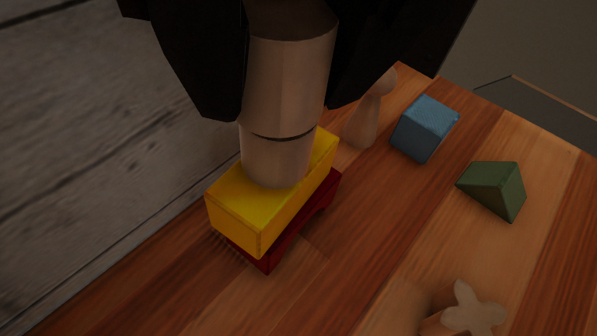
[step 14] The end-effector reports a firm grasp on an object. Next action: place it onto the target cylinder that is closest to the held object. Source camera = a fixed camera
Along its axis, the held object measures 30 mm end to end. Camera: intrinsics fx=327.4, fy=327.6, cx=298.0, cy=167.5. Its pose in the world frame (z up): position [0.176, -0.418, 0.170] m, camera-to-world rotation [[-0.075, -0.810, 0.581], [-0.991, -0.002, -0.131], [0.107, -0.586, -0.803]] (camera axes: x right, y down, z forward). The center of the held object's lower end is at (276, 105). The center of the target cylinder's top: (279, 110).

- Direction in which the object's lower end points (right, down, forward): [-0.08, 0.63, 0.77]
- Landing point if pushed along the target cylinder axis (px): (275, 125)

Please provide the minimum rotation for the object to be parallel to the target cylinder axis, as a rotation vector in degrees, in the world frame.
[1, -3, 0]

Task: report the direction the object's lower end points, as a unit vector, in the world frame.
[-0.06, -0.02, -1.00]

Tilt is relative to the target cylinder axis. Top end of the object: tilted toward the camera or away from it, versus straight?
Away

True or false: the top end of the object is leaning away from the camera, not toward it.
True

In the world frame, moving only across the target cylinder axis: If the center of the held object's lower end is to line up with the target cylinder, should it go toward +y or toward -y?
-y

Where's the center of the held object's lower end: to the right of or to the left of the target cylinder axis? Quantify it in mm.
0.9 mm left

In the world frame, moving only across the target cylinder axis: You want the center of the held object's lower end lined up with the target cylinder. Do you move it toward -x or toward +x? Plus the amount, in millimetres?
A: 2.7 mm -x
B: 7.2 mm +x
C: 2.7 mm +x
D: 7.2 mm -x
B

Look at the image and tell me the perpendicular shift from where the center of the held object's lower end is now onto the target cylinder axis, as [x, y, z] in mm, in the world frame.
[7.2, -1.5, 0.0]

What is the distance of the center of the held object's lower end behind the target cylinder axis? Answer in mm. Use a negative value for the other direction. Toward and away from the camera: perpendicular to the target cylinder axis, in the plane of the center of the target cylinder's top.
-7.3

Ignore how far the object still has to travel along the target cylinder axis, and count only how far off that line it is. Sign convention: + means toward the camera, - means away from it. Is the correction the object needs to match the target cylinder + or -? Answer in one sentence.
The correction is -.
